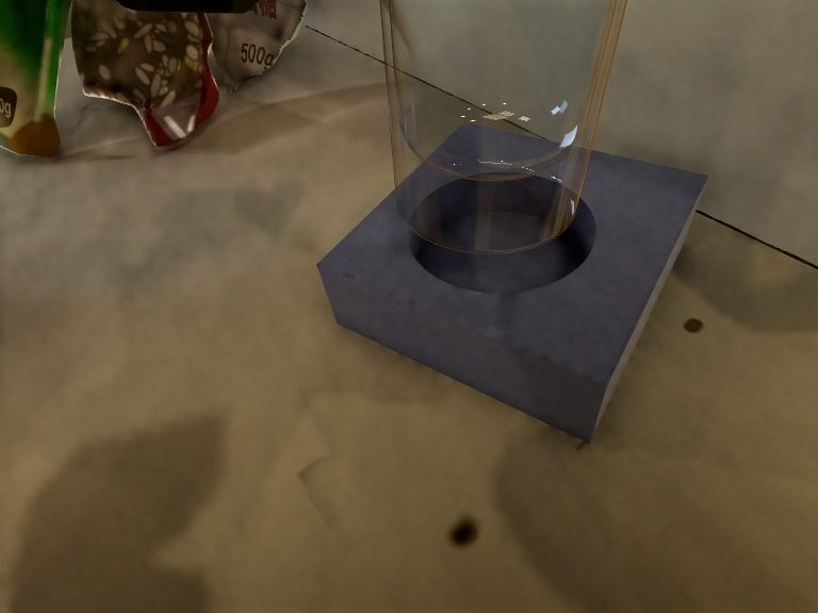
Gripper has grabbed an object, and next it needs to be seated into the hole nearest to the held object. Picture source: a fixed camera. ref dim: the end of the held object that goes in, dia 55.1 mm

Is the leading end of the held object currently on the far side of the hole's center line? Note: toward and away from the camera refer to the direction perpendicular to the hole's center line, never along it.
Yes
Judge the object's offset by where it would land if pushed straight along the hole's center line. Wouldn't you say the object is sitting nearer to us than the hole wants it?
No
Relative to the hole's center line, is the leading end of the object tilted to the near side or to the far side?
Near side
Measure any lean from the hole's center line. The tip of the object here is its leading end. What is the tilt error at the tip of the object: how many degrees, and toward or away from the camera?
6° toward the camera
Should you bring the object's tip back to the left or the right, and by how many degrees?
The right, 4°
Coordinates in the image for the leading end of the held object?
(484, 204)
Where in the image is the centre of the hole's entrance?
(498, 225)
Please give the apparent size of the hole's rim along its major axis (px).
189
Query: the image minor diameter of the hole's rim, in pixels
121
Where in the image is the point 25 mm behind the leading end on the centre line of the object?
(490, 125)
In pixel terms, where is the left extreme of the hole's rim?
(407, 227)
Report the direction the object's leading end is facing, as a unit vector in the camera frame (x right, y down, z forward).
[0.03, 0.73, 0.68]
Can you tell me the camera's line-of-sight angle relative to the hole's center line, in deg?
50
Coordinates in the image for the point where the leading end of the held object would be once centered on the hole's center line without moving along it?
(499, 211)
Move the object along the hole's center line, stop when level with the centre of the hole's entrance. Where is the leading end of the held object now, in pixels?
(484, 218)
